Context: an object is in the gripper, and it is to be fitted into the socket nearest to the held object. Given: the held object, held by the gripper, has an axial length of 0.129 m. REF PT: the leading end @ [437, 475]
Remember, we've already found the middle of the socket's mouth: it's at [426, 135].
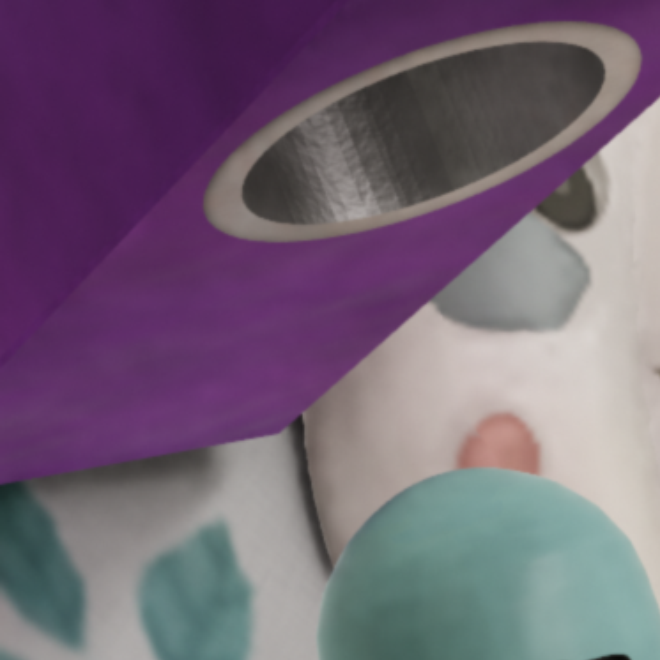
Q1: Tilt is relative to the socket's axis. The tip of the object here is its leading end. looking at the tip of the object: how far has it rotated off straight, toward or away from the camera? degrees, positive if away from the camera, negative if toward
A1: -6°

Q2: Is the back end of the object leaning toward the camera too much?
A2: No

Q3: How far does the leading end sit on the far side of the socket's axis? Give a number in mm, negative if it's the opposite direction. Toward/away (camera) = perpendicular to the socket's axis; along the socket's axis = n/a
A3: -1.1

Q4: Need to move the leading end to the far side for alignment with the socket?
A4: Yes

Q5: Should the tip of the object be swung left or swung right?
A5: It should be swung left.

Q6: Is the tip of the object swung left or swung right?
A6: It's swung right.
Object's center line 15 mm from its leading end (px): [485, 624]
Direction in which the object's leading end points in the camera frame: [-0.31, -0.94, 0.16]
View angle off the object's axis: 83°
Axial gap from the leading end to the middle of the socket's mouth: 33.0 mm
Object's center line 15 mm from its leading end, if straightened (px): [493, 619]
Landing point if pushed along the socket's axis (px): [319, 173]
